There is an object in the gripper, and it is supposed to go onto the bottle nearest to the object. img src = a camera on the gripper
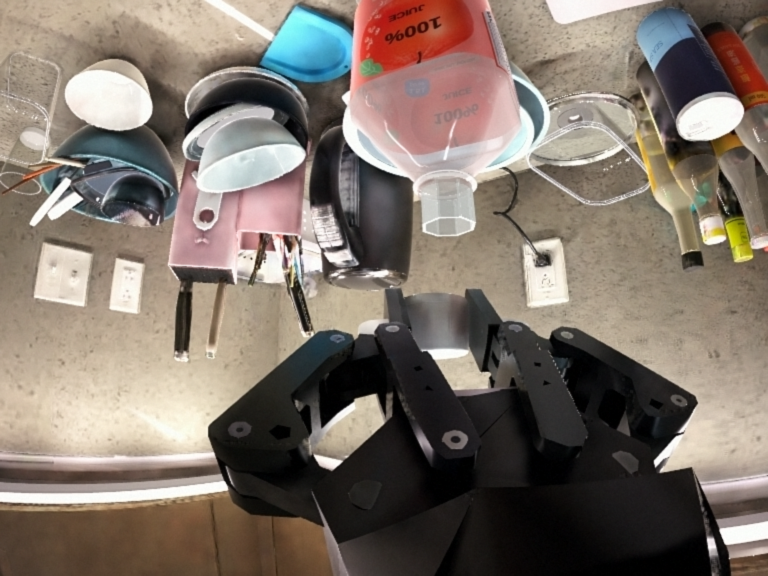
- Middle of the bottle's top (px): [448, 227]
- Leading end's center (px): [431, 302]
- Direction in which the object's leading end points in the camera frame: [0.00, -0.95, 0.31]
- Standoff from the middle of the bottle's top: 37.0 mm
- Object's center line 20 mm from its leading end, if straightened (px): [432, 347]
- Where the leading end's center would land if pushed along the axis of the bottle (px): [428, 225]

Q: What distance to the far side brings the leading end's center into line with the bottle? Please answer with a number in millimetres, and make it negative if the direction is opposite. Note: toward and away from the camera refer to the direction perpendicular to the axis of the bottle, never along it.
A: 3.1

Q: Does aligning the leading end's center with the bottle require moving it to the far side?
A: Yes

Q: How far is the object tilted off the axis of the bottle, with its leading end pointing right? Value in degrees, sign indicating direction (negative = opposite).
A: -0.7

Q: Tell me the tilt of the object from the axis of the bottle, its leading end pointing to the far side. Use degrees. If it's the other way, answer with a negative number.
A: 5.2

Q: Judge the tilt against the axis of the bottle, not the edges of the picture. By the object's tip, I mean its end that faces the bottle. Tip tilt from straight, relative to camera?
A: 5.2° away from the camera.
